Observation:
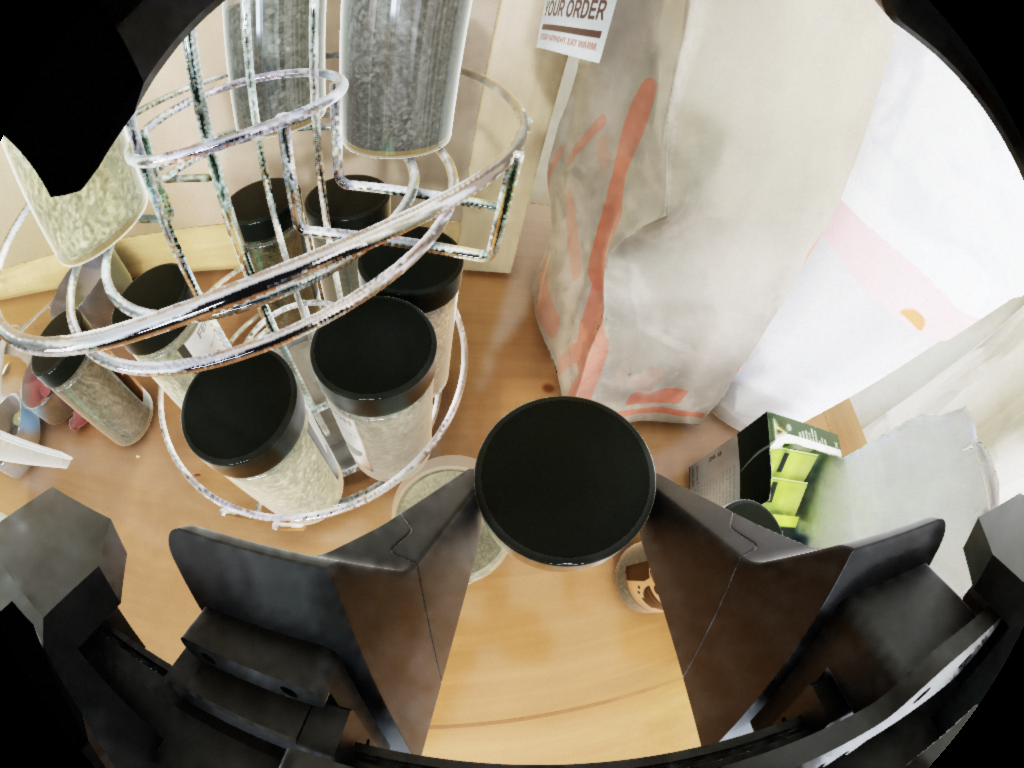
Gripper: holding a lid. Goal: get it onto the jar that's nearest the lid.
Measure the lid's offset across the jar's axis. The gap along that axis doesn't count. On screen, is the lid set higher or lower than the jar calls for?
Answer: higher
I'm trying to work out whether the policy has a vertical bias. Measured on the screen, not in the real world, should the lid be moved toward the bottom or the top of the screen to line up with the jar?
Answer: Bottom
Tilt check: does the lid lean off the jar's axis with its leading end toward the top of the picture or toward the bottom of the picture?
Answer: Down
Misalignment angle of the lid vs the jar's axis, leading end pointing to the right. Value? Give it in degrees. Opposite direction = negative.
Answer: 13
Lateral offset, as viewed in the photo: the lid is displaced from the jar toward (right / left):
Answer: Right
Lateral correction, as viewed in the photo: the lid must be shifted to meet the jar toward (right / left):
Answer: Left
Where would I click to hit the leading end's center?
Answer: [562, 489]
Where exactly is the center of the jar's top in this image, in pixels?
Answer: [453, 522]
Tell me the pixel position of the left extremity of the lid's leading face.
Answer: [478, 491]
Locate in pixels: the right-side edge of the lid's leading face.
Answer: [643, 484]
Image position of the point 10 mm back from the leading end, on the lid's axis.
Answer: [566, 476]
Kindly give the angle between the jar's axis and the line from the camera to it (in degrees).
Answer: 12 degrees
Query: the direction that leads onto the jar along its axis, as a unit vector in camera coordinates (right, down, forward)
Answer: [-0.20, 0.52, 0.83]
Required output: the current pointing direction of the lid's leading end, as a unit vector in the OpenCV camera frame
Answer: [0.02, 0.56, 0.83]
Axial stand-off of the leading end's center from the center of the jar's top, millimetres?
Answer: Hard to tell when looking along the axis: about 32 to 47 mm. A side view would help.
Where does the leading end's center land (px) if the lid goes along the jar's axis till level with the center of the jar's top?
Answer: [528, 519]
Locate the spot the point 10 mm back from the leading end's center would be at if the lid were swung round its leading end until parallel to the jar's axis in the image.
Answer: [575, 478]
